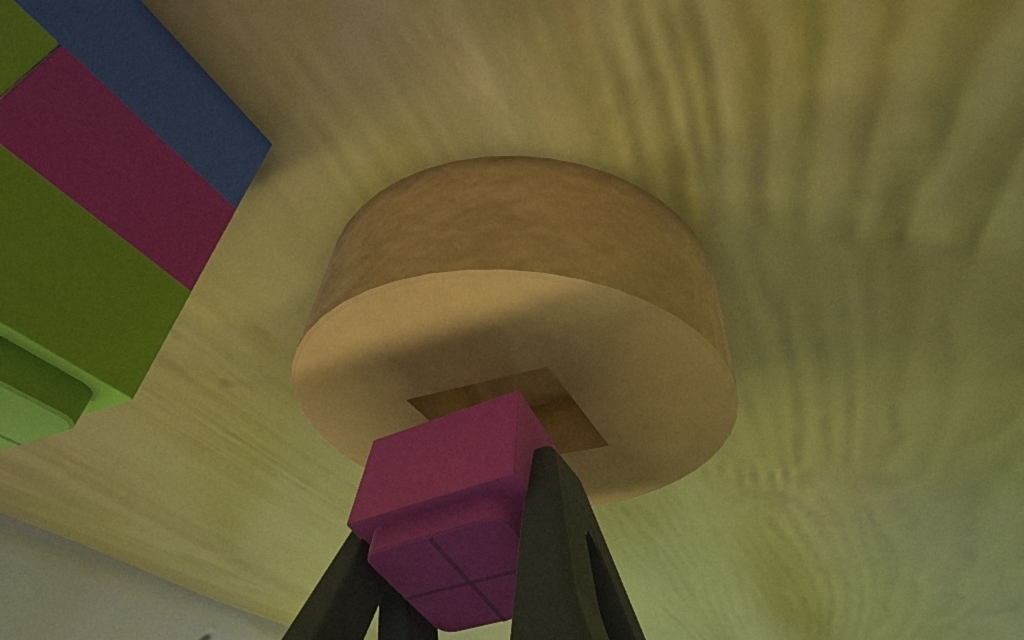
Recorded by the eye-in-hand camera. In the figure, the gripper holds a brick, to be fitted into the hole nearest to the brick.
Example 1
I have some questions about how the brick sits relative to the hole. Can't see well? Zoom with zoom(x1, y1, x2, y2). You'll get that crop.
zoom(230, 220, 650, 640)
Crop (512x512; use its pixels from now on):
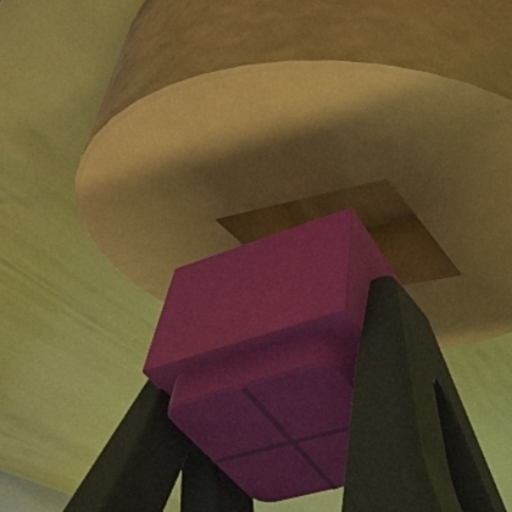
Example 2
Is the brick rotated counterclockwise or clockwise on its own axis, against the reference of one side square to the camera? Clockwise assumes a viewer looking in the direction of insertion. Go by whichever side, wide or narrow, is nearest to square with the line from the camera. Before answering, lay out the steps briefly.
Across its leading end, its midline runs from [226, 329] to [397, 276]
Square to the camera, that would run from [211, 293] to [404, 315]
So it's rolled about 33° counterclockwise
Answer: Counterclockwise
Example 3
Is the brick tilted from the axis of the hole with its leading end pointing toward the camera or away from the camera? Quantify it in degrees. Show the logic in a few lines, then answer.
If it were straight, the brick would be seen about 64° from end-on
It's seen about 49° from end-on
Its tail end leans 64 - 49 = 15° toward the camera, so its leading end points away from the camera
Answer: Away, 15 degrees
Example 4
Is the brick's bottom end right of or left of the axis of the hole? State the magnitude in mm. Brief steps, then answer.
Leading end at [308, 304], hole at [342, 248]
Gap along the axis ≈ 12.3 mm
Pushed straight in, it lands at [315, 238]
Its miss has a component of 27.7 px left
Scale that way ≈ 5.71 px/mm
Offset = 27.7 / 5.71 = 4.9 mm
Answer: Left, 4.9 mm
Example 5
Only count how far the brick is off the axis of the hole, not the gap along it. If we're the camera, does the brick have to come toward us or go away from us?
away from us
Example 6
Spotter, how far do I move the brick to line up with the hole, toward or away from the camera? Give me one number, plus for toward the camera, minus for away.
-2.3 mm
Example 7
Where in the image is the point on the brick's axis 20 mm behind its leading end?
[295, 413]
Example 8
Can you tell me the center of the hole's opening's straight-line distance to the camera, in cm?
13.3 cm
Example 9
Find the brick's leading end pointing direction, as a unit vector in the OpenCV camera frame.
[0.05, -0.57, 0.82]
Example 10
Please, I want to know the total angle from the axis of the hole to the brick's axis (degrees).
15 degrees
